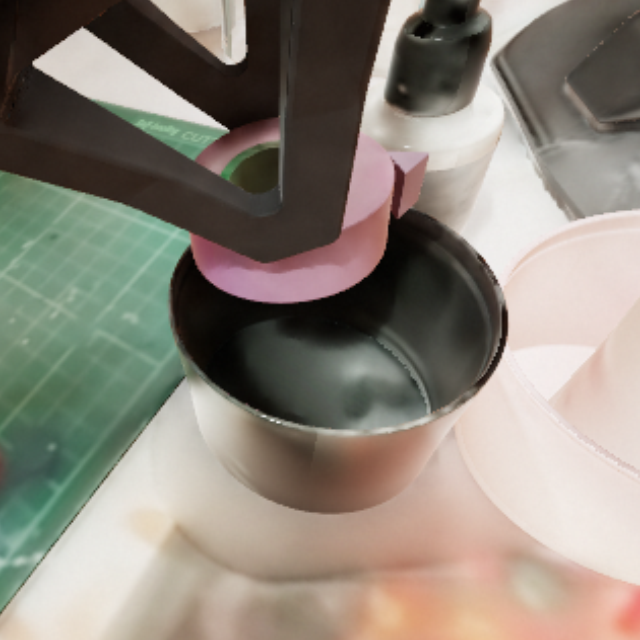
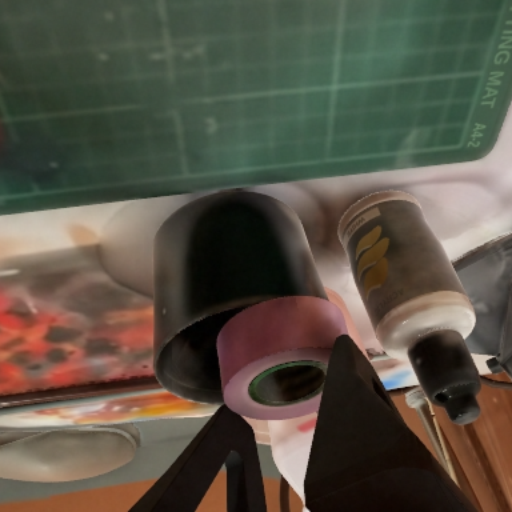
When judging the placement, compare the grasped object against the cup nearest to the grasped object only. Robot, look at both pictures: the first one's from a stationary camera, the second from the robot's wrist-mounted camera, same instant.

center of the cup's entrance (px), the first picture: [319, 292]
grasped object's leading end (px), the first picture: [281, 234]
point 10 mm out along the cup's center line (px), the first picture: [323, 262]
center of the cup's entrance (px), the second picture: [249, 359]
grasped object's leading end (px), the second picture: [281, 335]
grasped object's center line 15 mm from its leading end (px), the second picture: [291, 376]
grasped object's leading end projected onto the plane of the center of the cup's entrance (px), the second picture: [280, 332]
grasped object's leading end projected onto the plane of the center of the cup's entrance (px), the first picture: [281, 238]
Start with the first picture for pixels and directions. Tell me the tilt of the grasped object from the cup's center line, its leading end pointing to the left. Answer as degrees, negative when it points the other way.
-1.8
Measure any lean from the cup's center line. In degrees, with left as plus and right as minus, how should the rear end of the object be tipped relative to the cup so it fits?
-1.8°
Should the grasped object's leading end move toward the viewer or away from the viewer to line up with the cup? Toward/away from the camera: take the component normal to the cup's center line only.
toward
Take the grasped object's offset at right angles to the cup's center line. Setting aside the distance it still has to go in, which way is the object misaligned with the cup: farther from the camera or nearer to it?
Farther
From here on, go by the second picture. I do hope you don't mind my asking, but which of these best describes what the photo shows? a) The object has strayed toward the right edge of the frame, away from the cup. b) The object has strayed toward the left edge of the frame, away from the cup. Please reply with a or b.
a
